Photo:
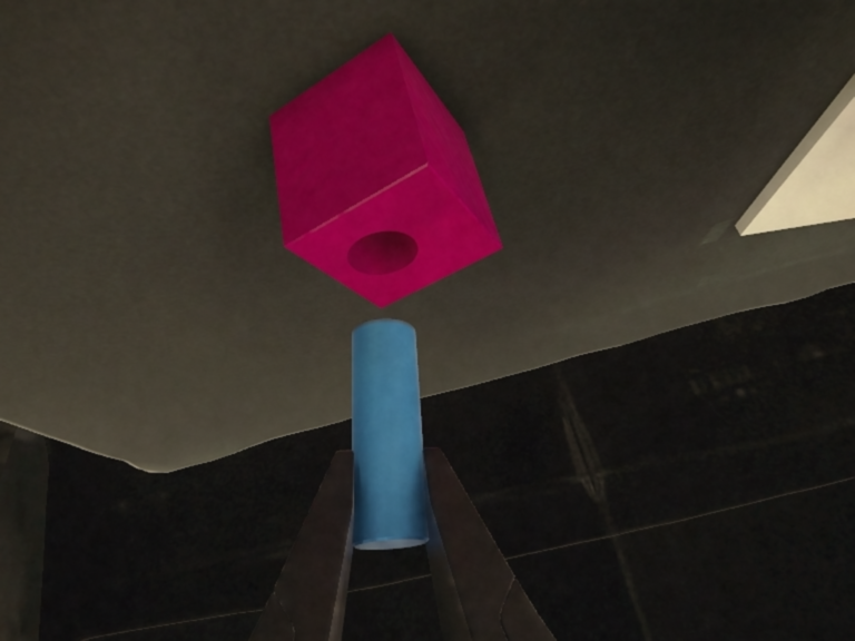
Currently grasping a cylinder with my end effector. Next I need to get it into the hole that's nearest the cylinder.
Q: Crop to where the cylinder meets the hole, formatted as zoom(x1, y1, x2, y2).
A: zoom(120, 110, 640, 630)
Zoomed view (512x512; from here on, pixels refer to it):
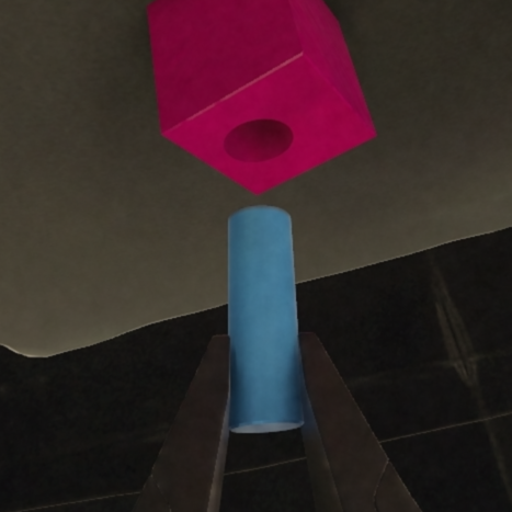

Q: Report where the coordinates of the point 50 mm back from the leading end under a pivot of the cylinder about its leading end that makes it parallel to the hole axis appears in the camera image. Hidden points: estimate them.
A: x=299, y=418

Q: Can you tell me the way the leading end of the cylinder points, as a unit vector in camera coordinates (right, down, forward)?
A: [-0.07, -0.88, 0.47]

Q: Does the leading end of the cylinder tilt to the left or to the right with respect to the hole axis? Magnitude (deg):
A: right, 8°

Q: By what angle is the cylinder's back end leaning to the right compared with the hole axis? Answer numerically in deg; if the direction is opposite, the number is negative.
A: -8

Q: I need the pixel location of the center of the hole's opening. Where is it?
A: x=258, y=141

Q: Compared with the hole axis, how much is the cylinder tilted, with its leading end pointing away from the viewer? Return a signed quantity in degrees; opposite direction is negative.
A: -1

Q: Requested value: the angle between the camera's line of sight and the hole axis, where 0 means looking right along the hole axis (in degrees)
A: 54°

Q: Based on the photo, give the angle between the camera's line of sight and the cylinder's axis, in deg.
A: 63°

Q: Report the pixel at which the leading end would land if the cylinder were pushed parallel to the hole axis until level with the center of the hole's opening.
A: x=242, y=128

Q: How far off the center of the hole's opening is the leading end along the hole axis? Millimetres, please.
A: 28.9 mm

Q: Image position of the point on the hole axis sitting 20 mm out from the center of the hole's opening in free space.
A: x=271, y=199

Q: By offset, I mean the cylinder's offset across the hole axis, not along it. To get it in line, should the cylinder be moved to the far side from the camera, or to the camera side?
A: To the far side from the camera, 7.6 mm.

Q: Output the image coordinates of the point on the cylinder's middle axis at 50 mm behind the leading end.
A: x=267, y=424

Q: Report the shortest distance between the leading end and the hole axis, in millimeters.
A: 8.6 mm
